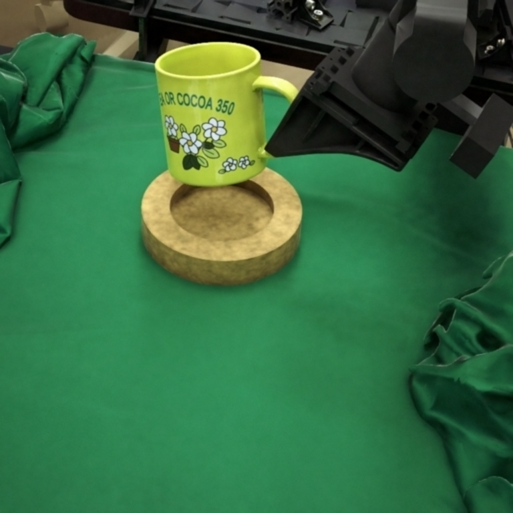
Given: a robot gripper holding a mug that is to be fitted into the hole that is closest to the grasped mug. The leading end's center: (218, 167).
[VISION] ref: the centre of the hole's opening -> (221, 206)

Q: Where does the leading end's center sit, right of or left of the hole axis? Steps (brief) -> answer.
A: Leading end at (218, 167), hole at (221, 206)
Gap along the axis ≈ 42.2 mm
Pushed straight in, it lands at (216, 205)
Its miss has a component of 5.0 px left
Scale that way ≈ 1.16 px/mm
Offset = 5.0 / 1.16 = 4.3 mm
Answer: left
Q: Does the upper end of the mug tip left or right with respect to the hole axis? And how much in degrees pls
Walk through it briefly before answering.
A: Leading end at (218, 167)
50 mm back along its center line: (212, 111)
If it were straight, that would be at (219, 119)
The difference has a component of 7.2 px left
At about 1.22 px/mm, that's 7.2 / 1.22 = 5.9 mm
Its upper end leans asin(5.9 / 50) = 7° that way, so its leading end points right
Answer: 7° left
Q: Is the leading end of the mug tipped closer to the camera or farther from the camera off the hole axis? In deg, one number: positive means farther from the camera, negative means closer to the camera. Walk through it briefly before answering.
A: If it were straight, the mug would be seen about 52° from end-on
It's seen about 67° from end-on
Its upper end leans 67 - 52 = 15° farther from the camera, so its leading end points closer to the camera
Answer: -15
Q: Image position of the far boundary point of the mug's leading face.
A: (220, 148)
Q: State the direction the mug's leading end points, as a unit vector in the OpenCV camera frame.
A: [0.08, 0.89, 0.46]
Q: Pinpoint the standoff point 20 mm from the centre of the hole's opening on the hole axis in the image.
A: (222, 188)
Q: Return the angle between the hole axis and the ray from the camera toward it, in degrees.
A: 50
